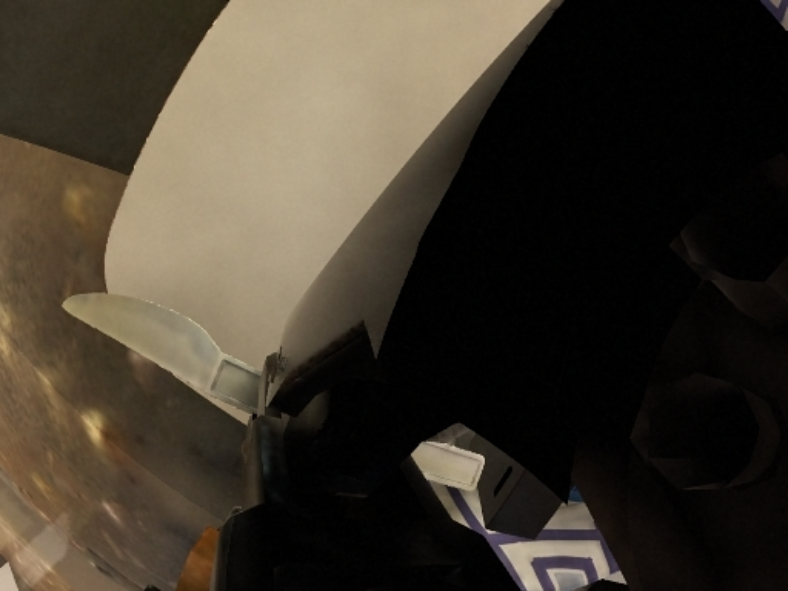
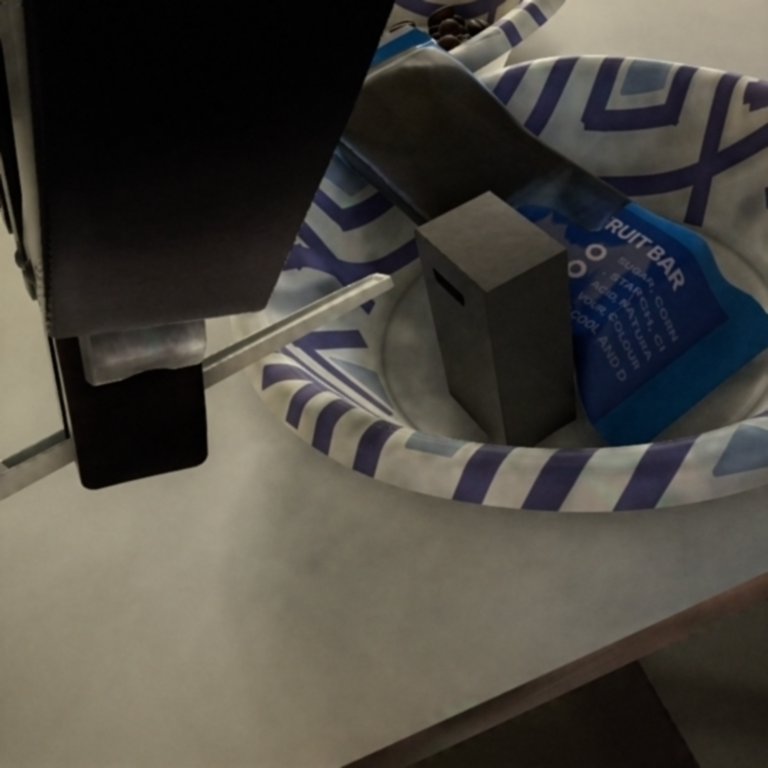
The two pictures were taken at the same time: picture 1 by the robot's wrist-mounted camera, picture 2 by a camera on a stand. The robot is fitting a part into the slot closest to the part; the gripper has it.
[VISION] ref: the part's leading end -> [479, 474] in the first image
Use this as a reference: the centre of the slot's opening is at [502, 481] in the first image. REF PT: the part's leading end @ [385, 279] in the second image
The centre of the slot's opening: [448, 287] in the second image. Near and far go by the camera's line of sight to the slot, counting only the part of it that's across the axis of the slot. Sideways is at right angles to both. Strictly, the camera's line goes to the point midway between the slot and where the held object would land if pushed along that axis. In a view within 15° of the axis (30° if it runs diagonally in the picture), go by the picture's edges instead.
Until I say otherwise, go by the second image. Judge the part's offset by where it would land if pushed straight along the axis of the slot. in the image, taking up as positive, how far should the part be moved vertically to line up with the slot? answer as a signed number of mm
-7.1 mm
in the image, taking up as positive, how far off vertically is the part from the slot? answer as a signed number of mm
+7.1 mm
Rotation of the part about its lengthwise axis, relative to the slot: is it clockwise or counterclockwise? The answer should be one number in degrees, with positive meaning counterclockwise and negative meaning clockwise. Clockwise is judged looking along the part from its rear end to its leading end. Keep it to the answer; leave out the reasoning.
28
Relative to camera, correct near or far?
Far
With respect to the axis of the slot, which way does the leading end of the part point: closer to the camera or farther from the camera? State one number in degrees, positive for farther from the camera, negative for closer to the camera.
0
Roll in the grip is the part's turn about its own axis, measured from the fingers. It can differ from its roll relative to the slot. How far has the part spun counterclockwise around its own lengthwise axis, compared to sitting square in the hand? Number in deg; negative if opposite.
24
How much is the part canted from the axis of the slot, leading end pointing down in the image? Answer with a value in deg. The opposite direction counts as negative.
-1
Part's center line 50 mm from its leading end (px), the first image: [305, 413]
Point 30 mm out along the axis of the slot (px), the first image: [410, 452]
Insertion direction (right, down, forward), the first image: [0.93, 0.37, 0.01]
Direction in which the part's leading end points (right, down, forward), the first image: [0.93, 0.36, 0.00]
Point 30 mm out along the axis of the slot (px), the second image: [314, 359]
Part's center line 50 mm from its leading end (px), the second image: [146, 407]
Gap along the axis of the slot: 10.9 mm
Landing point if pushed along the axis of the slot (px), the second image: [433, 253]
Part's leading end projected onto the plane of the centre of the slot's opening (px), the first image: [512, 483]
